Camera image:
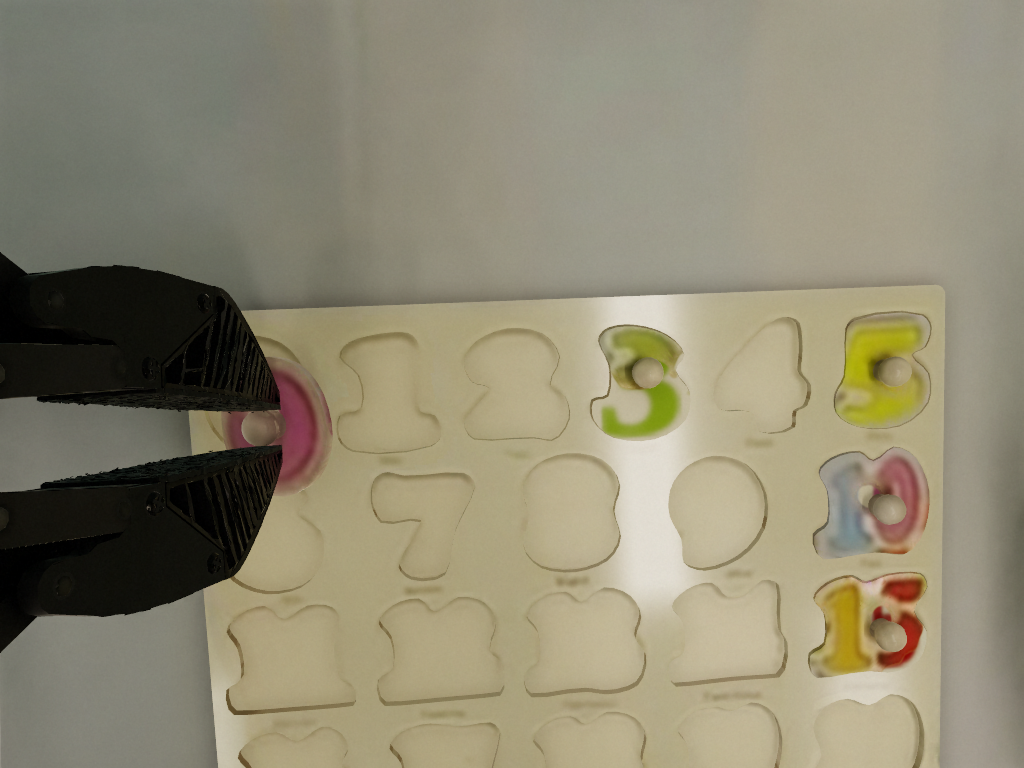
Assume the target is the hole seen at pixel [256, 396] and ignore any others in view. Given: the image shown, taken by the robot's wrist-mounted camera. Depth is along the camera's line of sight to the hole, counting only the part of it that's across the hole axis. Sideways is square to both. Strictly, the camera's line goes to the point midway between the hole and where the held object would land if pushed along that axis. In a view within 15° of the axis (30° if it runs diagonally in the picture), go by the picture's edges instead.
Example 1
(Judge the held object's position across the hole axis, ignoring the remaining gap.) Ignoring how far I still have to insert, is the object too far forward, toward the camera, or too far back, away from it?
It's too far forward.
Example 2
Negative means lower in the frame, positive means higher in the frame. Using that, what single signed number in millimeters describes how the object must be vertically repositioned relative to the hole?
+12.2 mm
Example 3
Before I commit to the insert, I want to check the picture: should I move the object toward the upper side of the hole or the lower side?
Move it toward the upper side in the picture.
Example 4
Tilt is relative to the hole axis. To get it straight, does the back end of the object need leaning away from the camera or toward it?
Toward the camera
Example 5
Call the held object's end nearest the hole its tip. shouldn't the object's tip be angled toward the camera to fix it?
no
